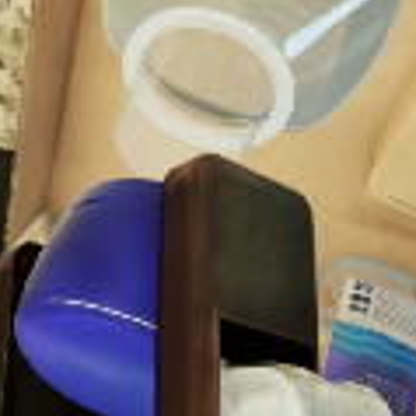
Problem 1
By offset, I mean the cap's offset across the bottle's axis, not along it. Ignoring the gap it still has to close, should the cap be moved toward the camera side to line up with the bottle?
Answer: No
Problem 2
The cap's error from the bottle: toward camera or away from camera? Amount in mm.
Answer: Toward camera, 7.0 mm.
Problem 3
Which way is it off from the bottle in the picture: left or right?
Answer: Right
